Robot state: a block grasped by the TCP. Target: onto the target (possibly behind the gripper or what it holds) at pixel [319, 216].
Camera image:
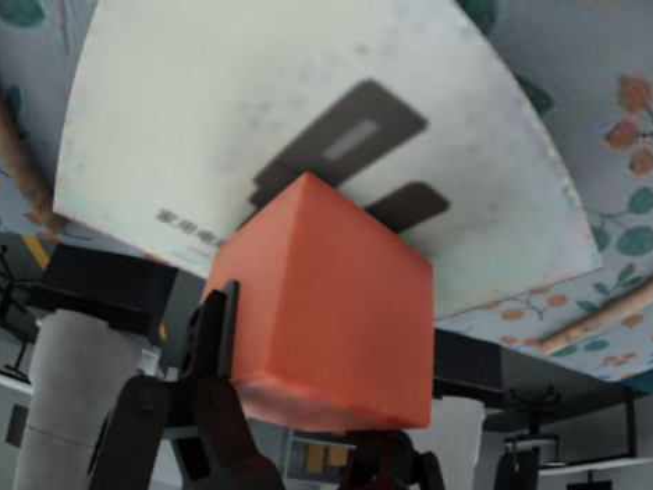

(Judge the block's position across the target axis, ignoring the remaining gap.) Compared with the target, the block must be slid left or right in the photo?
Left
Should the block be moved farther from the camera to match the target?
No
